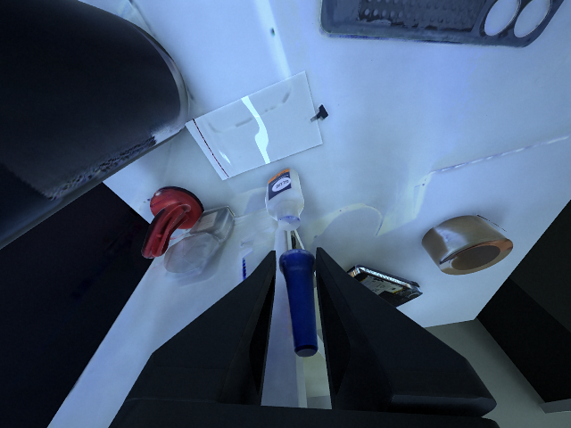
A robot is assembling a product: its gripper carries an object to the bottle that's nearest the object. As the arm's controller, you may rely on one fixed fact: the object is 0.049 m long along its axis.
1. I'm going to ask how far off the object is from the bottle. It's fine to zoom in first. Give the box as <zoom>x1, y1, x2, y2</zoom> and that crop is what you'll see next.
<zoom>170, 180, 410, 420</zoom>
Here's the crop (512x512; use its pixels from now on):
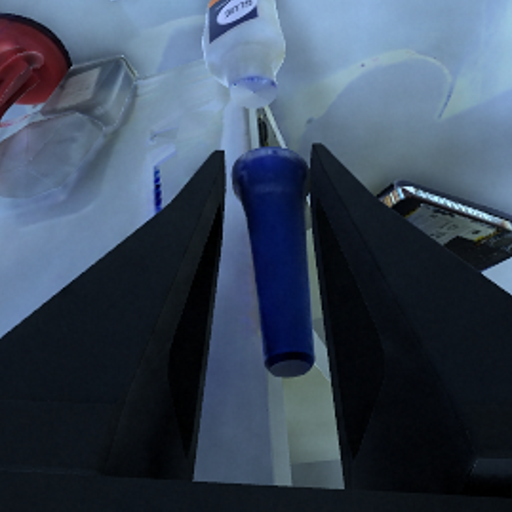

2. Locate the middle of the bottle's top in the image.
x=253, y=92

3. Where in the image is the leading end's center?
x=269, y=171

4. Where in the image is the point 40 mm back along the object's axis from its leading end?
x=286, y=319

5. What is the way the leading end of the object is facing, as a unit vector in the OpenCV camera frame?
[-0.03, -0.55, 0.84]

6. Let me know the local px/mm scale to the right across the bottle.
2.7

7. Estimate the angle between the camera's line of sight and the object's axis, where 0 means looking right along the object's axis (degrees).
48 degrees

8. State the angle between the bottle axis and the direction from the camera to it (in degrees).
42 degrees

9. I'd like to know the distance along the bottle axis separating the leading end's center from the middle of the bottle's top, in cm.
3.65 cm

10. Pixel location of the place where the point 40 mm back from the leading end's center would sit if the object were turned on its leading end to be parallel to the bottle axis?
x=287, y=327

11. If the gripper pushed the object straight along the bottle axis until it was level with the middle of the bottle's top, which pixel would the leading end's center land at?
x=260, y=89

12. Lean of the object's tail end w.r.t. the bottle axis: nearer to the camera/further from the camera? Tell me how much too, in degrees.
nearer, 6 degrees

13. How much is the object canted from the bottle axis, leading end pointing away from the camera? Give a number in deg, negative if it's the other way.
6

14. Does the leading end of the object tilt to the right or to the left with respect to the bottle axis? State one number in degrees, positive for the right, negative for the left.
0
